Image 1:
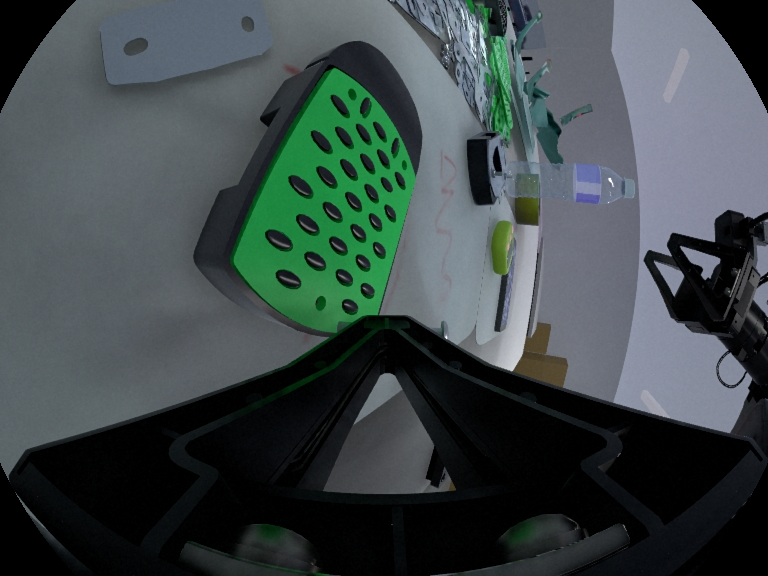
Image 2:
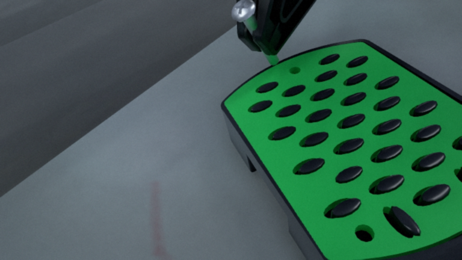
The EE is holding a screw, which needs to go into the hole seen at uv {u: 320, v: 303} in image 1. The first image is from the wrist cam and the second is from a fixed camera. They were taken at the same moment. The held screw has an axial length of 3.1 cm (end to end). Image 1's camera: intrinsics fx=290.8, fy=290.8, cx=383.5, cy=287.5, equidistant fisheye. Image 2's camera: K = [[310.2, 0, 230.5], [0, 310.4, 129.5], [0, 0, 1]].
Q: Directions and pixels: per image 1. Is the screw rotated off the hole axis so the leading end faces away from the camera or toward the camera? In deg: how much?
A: toward, 23°
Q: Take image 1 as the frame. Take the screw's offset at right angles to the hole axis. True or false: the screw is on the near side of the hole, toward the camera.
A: False
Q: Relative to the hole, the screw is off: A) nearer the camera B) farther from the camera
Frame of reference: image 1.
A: B
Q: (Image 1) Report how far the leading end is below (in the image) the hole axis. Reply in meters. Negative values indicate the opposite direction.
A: 0.005
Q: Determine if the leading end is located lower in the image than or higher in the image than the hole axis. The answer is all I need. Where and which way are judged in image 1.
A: lower
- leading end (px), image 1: (338, 327)
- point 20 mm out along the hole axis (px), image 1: (379, 316)
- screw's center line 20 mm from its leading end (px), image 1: (408, 332)
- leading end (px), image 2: (274, 60)
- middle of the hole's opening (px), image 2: (294, 70)
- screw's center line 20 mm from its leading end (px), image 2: (254, 29)
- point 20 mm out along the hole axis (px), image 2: (292, 22)
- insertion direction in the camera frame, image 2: [0.19, 0.67, 0.72]
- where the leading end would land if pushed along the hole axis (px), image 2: (275, 69)
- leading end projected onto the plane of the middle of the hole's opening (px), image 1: (328, 324)
